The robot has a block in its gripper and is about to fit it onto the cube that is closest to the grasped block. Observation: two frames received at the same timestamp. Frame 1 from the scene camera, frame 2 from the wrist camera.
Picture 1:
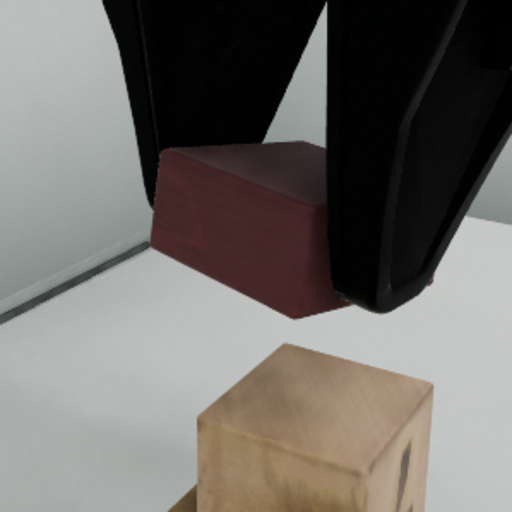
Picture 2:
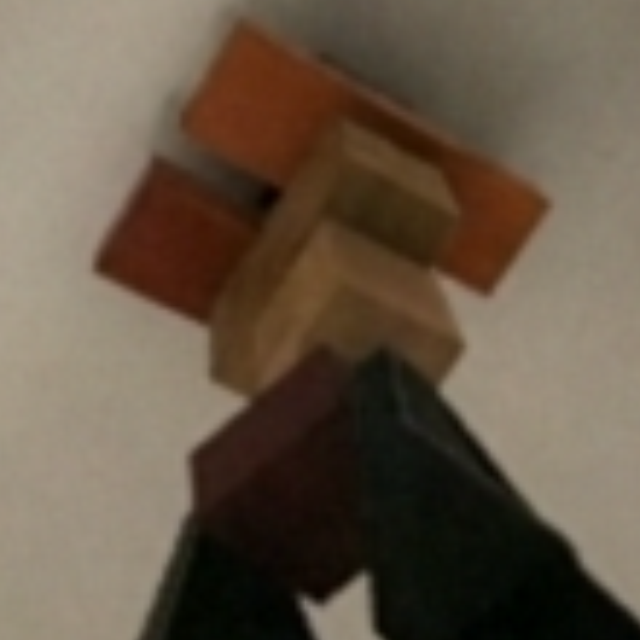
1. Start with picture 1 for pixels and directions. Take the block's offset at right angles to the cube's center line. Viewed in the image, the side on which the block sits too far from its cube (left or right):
Left
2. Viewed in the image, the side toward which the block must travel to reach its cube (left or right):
Right
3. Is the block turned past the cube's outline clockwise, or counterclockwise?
clockwise
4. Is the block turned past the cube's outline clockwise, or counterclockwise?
clockwise
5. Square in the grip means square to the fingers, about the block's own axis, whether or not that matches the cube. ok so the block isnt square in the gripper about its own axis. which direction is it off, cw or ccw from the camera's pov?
cw
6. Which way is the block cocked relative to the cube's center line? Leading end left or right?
left
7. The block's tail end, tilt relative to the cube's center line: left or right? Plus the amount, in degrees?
right, 7°
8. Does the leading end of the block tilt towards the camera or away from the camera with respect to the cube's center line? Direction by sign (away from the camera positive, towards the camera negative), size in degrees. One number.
-4
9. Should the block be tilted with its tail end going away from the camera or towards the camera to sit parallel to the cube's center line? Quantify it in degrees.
towards, 4°
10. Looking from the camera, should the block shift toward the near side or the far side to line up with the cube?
Far side
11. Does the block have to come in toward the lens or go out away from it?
out
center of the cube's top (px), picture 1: [319, 396]
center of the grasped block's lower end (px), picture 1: [291, 267]
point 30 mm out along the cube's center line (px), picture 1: [324, 222]
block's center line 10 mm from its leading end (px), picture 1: [301, 200]
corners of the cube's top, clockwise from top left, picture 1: [193, 414], [283, 339], [437, 379], [366, 469]
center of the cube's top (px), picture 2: [364, 376]
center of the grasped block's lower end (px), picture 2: [314, 442]
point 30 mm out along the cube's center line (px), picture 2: [390, 477]
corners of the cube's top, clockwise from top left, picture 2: [339, 280], [470, 347], [388, 467], [257, 406]
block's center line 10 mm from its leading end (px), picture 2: [324, 489]
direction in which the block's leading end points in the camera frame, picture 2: [-0.18, -0.39, 0.90]
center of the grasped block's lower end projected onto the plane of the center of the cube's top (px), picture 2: [300, 353]
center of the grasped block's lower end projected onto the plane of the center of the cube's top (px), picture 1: [288, 439]
